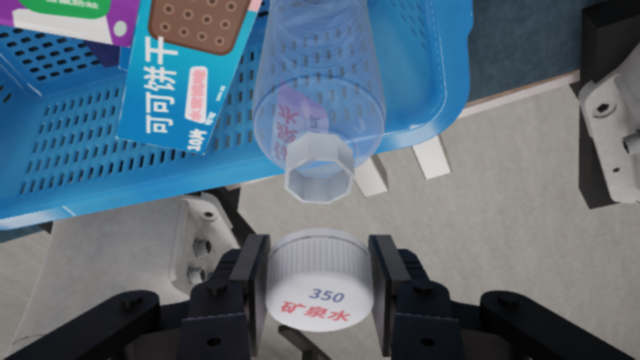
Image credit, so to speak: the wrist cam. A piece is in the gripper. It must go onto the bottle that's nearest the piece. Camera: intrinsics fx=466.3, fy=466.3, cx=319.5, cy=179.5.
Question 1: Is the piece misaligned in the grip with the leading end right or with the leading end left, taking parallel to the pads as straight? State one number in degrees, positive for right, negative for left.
0
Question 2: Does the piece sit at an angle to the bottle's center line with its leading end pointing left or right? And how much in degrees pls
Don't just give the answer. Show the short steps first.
Leading end at (319, 260)
10 mm back along its center line: (319, 286)
If it were straight, that would be at (319, 287)
The difference has a component of 0.1 px right
At about 3.25 px/mm, that's 0.1 / 3.25 = 0.0 mm
Its back end leans asin(0.0 / 10) = 0° that way
So: 0°
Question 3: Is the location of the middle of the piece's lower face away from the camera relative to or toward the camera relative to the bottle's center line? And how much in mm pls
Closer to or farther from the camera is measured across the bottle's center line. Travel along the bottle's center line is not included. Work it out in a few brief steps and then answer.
Leading end at (319, 260), bottle at (319, 182)
Gap along the axis ≈ 36.0 mm
Pushed straight on, it lands at (318, 177)
Its miss has a component of 4.0 px toward the camera
Scale that way ≈ 1.79 px/mm
Offset = 4.0 / 1.79 = 2.2 mm
So: Toward, 2.2 mm
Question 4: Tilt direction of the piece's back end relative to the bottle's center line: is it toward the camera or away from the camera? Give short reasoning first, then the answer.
If it were straight, the piece would be seen about 57° from end-on
It's seen about 54° from end-on
Its back end leans 57 - 54 = 3° toward the camera, so its leading end points away from the camera
So: Toward
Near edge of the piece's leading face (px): (319, 227)
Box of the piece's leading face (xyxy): [268, 227, 370, 288]
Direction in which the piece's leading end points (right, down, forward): [-0.01, -0.70, 0.72]
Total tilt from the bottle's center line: 3°
